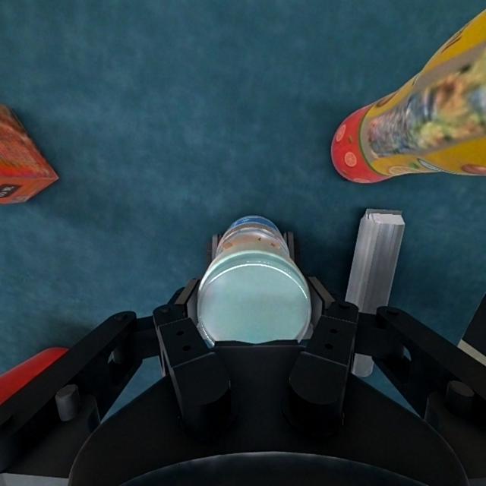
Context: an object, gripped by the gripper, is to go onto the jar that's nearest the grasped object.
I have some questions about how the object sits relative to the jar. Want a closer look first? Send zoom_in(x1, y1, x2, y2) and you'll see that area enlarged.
zoom_in(130, 160, 320, 350)
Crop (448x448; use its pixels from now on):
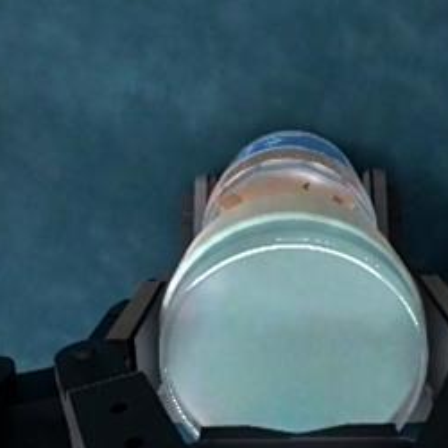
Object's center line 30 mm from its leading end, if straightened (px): [289, 362]
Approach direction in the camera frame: [0.04, -0.23, 0.97]
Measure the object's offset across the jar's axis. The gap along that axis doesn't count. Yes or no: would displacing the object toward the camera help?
Yes
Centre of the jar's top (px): [288, 256]
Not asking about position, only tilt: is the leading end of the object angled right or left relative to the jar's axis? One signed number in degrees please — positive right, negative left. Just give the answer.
-1
